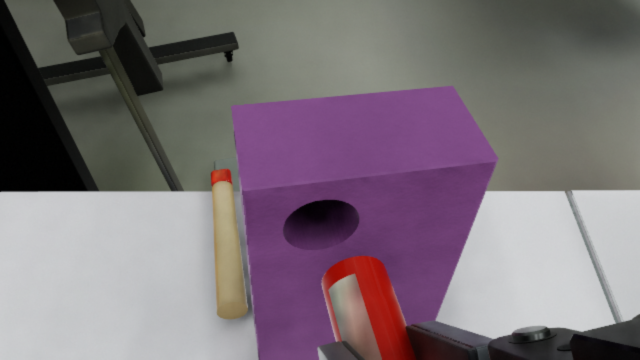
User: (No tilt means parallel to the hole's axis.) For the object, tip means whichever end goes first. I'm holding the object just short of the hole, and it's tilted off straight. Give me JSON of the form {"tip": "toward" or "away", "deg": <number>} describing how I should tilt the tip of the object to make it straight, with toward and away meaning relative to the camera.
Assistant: {"tip": "toward", "deg": 3}
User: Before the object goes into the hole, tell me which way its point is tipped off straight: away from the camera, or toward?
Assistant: Away
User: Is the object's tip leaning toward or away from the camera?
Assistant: It's leaning away from the camera.
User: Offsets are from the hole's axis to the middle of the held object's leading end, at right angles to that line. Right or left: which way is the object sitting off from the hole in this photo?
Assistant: right
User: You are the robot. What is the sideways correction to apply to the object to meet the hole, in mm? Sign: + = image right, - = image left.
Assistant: -5 mm
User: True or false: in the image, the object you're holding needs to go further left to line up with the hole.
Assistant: True
